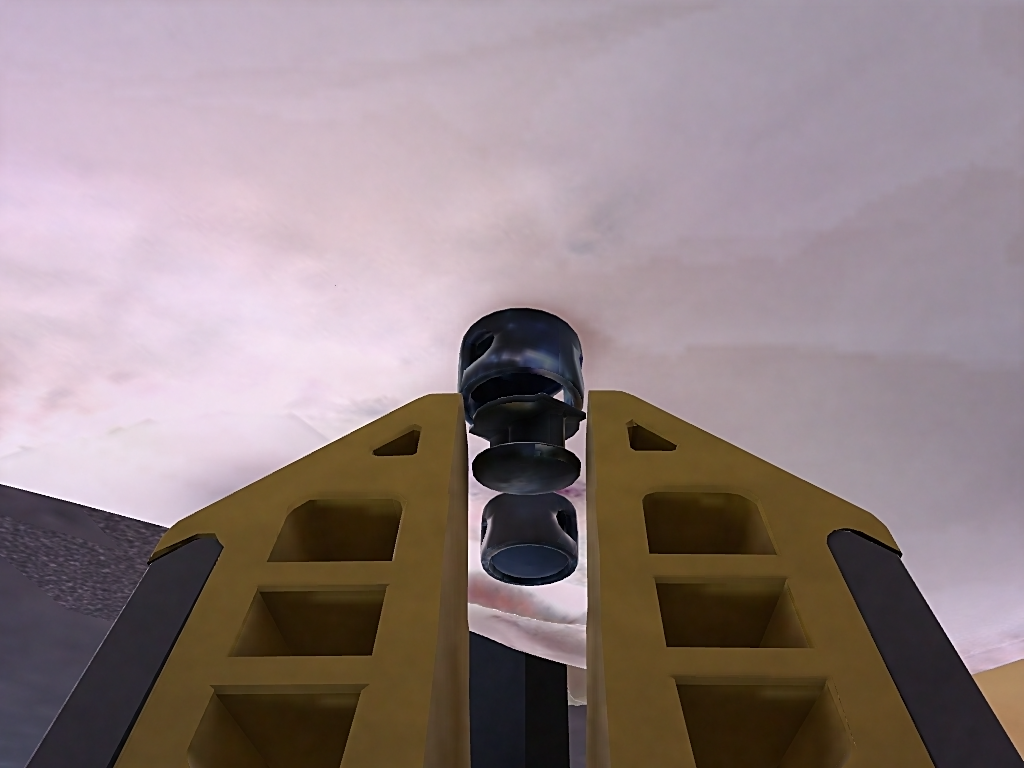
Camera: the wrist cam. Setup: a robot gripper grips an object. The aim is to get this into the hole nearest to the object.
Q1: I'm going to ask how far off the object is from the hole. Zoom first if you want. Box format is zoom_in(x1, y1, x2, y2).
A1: zoom_in(430, 340, 640, 550)
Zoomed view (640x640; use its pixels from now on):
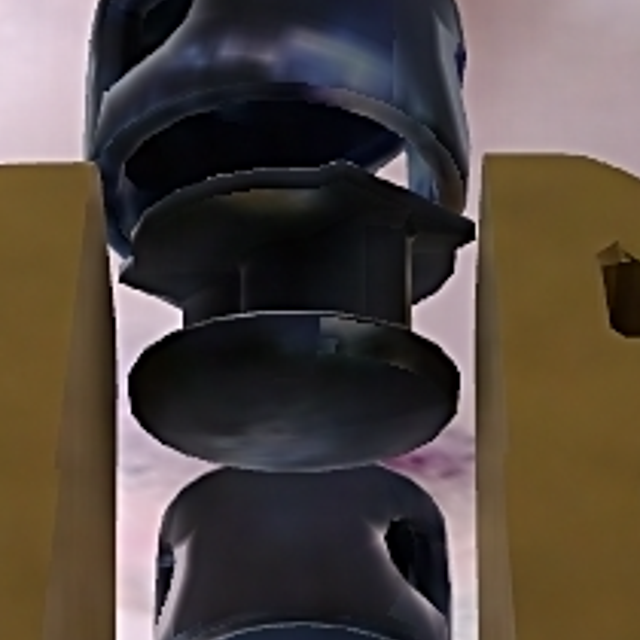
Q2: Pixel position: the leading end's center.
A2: (294,239)
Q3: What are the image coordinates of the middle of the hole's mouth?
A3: (276,204)
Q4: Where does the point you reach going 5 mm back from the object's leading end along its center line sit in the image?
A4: (293,352)
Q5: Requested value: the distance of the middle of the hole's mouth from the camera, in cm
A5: 11.5 cm
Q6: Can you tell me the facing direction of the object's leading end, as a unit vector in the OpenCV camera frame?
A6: [0.01, -0.88, 0.47]
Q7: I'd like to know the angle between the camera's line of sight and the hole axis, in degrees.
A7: 53°
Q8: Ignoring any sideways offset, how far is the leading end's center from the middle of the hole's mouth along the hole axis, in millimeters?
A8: 3 mm
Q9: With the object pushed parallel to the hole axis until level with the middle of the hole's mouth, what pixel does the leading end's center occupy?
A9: (294,171)
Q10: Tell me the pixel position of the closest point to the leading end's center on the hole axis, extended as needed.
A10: (275,272)
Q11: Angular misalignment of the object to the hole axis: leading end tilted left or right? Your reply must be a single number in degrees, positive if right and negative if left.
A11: 0
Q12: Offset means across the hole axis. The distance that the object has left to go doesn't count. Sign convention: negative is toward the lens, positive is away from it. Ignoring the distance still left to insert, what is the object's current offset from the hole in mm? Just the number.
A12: -2
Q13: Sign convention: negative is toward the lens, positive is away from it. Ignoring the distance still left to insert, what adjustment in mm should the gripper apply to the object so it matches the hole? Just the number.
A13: 2
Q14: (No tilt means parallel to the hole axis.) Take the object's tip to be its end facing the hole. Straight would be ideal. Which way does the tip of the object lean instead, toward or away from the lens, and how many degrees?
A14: Toward the lens, 11°
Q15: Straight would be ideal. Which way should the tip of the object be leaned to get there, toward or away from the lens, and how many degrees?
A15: Away from the lens, 11°
